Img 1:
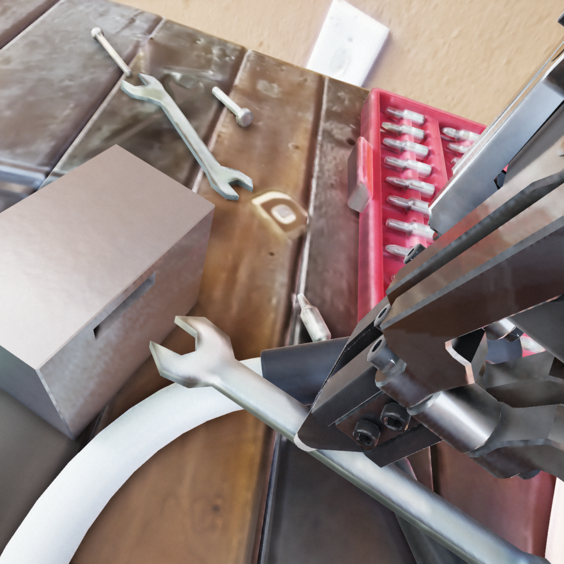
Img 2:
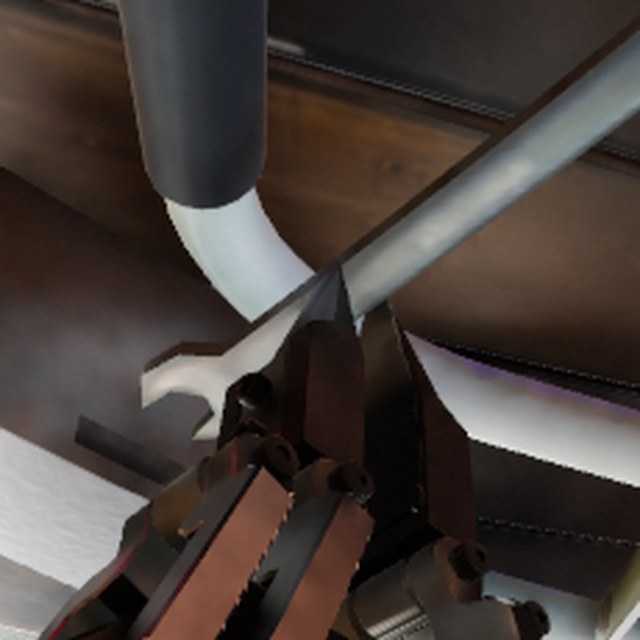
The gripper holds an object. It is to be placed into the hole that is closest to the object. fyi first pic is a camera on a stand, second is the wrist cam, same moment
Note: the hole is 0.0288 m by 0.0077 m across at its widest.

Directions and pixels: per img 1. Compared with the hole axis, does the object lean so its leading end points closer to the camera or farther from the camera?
Farther

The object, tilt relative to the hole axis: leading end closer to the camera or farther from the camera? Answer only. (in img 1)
Farther

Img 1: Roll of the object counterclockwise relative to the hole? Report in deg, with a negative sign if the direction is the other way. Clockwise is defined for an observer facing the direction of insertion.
-7

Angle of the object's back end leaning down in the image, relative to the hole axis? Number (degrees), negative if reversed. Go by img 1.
1

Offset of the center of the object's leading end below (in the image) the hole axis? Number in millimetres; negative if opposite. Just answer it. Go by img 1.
0.6

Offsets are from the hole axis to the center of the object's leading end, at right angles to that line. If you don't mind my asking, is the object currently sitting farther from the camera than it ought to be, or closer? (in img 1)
farther

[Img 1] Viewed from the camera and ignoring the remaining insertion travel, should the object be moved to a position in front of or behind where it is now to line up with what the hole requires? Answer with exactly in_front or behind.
in_front
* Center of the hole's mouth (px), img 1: (126, 304)
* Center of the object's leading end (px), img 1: (162, 330)
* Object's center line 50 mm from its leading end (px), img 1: (287, 416)
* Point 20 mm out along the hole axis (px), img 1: (176, 336)
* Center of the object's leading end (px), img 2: (167, 417)
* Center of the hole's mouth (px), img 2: (131, 455)
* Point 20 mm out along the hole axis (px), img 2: (183, 416)
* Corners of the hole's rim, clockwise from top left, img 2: (80, 414), (185, 467), (182, 494), (74, 442)
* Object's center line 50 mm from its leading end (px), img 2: (325, 306)
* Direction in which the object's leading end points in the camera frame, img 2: [-0.65, 0.58, 0.50]
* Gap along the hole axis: 14.4 mm
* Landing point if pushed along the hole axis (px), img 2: (131, 444)
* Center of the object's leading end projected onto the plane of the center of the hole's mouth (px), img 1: (128, 307)
